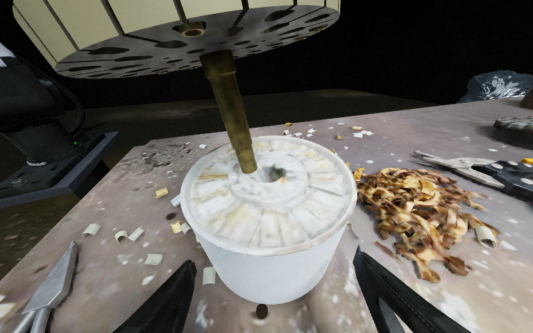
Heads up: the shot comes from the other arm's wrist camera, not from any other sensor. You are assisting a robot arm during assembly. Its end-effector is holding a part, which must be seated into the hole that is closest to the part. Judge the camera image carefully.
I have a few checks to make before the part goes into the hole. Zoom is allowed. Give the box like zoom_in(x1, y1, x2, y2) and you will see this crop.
zoom_in(200, 100, 310, 210)
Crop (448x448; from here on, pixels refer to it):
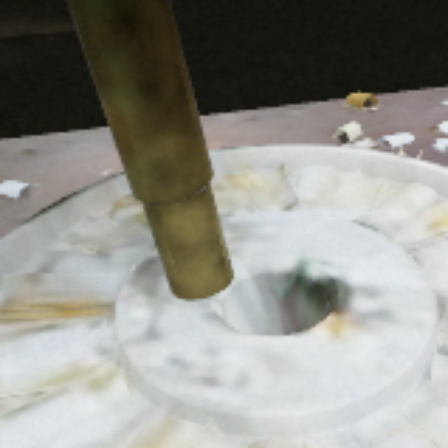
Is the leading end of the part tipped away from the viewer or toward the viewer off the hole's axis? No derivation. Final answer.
toward
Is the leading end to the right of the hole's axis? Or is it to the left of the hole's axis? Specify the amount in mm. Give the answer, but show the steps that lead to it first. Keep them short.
Leading end at (202, 282), hole at (274, 292)
Gap along the axis ≈ 3.2 mm
Pushed straight in, it lands at (204, 294)
Its miss has a component of 70.2 px to the left
Scale that way ≈ 4.93 px/mm
Offset = 70.2 / 4.93 = 14.2 mm
So: left, 14.2 mm
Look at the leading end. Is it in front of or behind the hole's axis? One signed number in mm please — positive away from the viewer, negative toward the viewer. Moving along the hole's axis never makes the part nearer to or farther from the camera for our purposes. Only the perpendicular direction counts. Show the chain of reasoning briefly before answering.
Leading end at (202, 282), hole at (274, 292)
Gap along the axis ≈ 3.2 mm
Pushed straight in, it lands at (204, 294)
Its miss has a component of 4.2 px away from the viewer
Scale that way ≈ 3.05 px/mm
Offset = 4.2 / 3.05 = 1.4 mm
So: 1.4
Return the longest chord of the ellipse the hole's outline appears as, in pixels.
125 px
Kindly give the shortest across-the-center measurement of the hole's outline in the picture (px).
77 px
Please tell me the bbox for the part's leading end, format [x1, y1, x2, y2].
[170, 264, 234, 301]
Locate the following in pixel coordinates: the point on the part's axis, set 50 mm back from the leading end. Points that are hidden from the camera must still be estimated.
(125, 24)
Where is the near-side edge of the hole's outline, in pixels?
(281, 334)
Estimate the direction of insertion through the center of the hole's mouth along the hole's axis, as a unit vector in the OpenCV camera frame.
[0.04, 0.80, 0.59]
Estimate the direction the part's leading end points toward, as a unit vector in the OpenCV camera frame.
[0.19, 0.83, 0.52]
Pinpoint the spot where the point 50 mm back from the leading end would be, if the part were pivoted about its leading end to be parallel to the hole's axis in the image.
(169, 24)
